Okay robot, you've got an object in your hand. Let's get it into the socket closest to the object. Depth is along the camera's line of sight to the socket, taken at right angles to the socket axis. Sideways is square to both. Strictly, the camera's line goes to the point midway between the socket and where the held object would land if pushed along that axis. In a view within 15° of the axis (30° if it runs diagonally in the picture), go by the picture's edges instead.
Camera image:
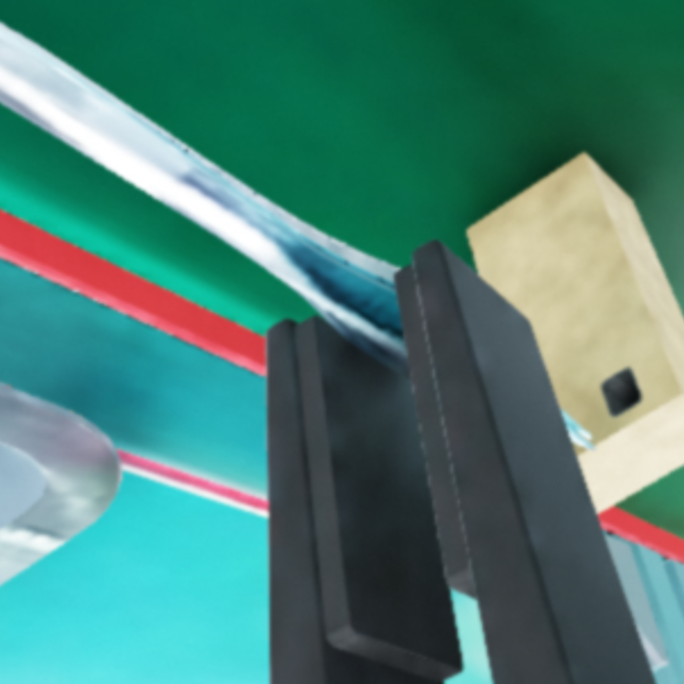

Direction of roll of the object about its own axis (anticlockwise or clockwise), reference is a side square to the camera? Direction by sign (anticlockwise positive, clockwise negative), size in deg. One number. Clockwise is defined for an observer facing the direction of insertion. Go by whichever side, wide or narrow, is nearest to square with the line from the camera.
-35

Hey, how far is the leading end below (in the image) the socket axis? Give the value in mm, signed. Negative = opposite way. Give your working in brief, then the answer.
Leading end at (591, 442), socket at (621, 392)
Gap along the axis ≈ 1.7 mm
Pushed straight in, it lands at (596, 446)
Its miss has a component of 58.3 px toward the bottom of the picture
Scale that way ≈ 5.81 px/mm
Offset = 58.3 / 5.81 = 10.0 mm
Answer: 10.0

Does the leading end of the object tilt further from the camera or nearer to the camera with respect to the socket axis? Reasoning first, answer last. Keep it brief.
If it were straight, the object would be seen about 36° from end-on
It's seen about 30° from end-on
Its back end leans 36 - 30 = 6° nearer to the camera, so its leading end points further from the camera
Answer: Further

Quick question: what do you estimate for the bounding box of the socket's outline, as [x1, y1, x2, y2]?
[601, 367, 641, 417]

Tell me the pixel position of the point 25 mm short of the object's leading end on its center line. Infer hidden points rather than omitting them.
(522, 398)

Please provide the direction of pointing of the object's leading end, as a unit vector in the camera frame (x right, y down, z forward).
[0.42, 0.44, 0.80]

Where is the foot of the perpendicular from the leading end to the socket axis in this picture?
(616, 388)
